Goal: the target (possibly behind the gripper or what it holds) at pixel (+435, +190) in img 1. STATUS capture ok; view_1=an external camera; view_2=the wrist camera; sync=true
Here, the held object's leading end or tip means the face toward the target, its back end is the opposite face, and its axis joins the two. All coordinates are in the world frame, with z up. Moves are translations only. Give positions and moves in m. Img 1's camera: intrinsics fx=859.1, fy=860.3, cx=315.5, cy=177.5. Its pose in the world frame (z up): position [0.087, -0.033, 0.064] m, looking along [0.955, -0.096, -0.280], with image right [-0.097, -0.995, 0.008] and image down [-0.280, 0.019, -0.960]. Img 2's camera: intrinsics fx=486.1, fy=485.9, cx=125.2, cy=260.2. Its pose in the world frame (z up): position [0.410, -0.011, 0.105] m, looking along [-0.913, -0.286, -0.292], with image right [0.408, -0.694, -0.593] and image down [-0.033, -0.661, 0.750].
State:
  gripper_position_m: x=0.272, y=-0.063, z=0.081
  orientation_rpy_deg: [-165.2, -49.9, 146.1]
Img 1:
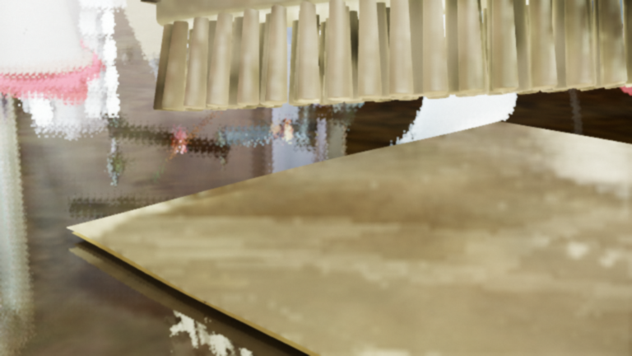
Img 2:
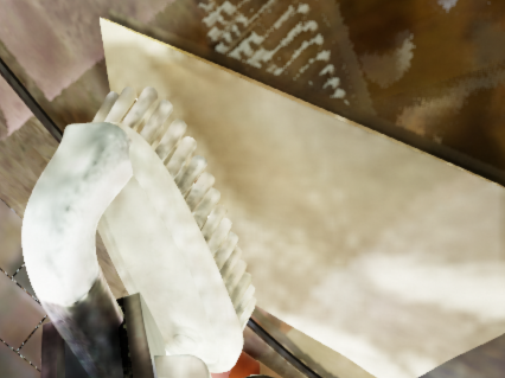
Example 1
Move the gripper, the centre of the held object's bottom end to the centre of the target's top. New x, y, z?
x=0.289, y=-0.078, z=0.056
